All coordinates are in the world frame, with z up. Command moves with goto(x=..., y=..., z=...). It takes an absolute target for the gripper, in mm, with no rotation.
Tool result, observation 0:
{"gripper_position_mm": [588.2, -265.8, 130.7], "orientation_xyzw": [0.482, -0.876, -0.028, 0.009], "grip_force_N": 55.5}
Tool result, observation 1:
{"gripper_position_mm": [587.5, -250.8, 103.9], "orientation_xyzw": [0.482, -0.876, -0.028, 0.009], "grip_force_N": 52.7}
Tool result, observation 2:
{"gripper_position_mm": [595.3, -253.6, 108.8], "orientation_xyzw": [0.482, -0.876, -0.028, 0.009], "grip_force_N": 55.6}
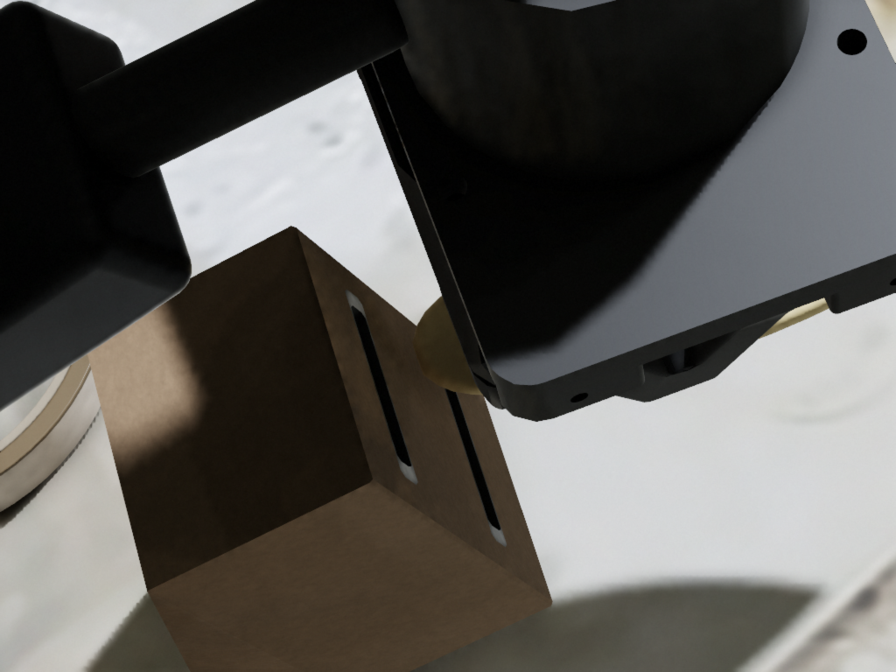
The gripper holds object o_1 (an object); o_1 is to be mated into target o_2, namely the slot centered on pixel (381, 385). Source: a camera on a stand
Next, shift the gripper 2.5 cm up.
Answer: goto(x=595.3, y=-253.6, z=133.8)

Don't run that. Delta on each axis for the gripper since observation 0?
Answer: [7.1, 12.2, -21.9]
